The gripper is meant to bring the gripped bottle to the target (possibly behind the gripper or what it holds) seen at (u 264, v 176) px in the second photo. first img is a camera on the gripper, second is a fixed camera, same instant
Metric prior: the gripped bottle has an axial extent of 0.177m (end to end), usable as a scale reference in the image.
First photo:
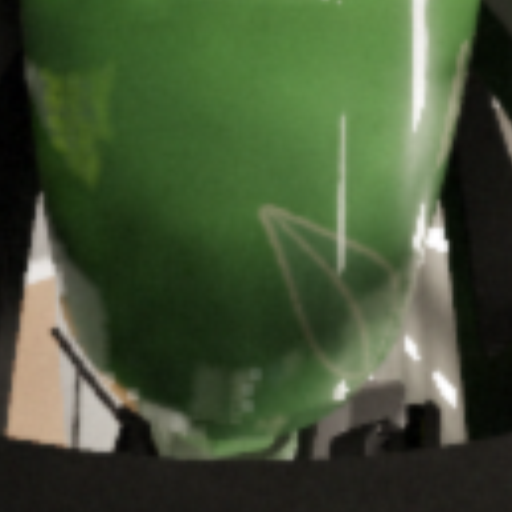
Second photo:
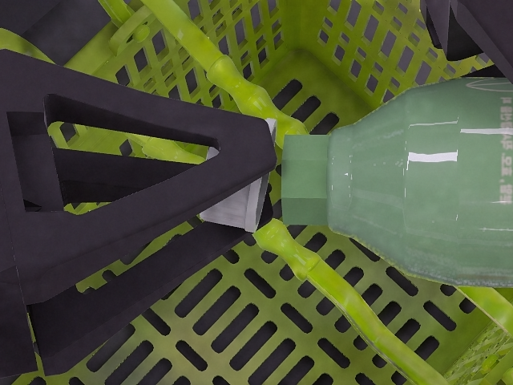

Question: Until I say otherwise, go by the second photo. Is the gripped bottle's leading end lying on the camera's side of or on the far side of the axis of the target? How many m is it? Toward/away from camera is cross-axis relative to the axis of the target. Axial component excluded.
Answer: 0.0002 m to the camera's side
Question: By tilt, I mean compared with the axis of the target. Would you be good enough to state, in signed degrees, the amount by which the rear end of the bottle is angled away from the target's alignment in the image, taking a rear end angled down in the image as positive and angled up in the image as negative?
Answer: -10°
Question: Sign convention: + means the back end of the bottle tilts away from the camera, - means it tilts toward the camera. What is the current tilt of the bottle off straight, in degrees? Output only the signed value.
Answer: -3
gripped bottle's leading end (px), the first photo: [227, 406]
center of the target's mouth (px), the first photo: [228, 421]
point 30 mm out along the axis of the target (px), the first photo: [218, 336]
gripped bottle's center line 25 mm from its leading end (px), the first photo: [230, 348]
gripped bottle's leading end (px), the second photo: [285, 179]
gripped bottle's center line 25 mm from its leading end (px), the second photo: [374, 181]
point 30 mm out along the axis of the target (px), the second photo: [370, 196]
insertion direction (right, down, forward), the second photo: [-0.98, -0.19, 0.05]
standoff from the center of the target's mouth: 0.0058 m
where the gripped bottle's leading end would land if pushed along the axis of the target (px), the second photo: [264, 175]
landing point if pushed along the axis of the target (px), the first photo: [229, 421]
